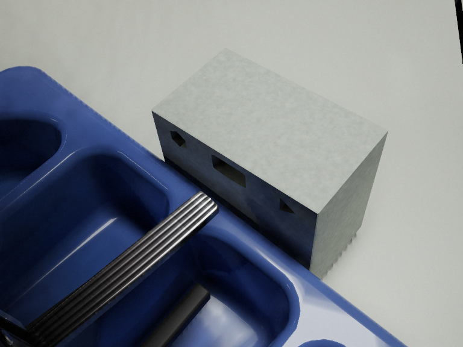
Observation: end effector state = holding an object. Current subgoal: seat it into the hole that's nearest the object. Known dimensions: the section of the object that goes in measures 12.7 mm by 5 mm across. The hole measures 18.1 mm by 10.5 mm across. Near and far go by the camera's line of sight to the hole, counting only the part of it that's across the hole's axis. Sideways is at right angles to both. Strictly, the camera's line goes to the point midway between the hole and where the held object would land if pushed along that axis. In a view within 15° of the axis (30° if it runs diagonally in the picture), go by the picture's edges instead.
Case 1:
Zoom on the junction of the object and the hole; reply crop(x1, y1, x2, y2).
crop(140, 100, 330, 290)
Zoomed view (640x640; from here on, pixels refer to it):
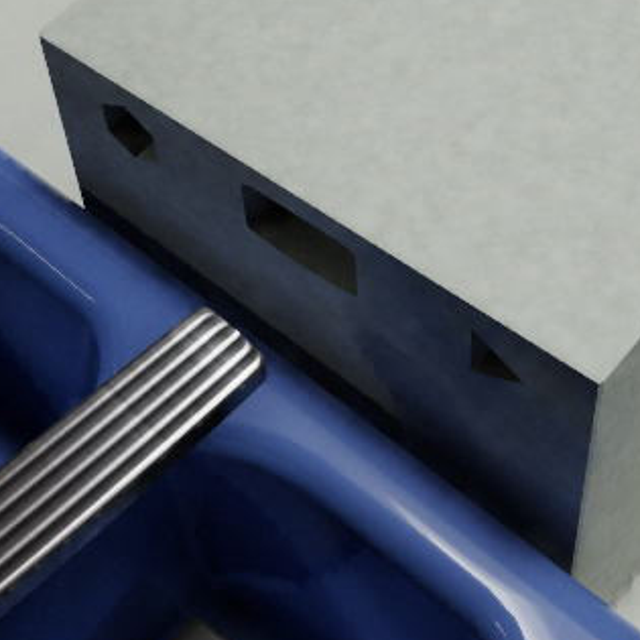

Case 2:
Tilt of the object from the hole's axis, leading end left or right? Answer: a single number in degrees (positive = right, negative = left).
5

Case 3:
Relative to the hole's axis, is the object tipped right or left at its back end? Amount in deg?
left, 5°

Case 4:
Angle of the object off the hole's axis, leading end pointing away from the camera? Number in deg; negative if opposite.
-5

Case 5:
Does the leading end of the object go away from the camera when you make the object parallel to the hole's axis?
yes
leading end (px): (238, 339)
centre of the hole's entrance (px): (299, 240)
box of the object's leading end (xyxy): [205, 302, 271, 375]
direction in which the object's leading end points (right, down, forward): [0.72, -0.60, 0.34]
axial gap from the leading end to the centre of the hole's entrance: 15.0 mm
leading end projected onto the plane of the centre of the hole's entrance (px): (317, 258)
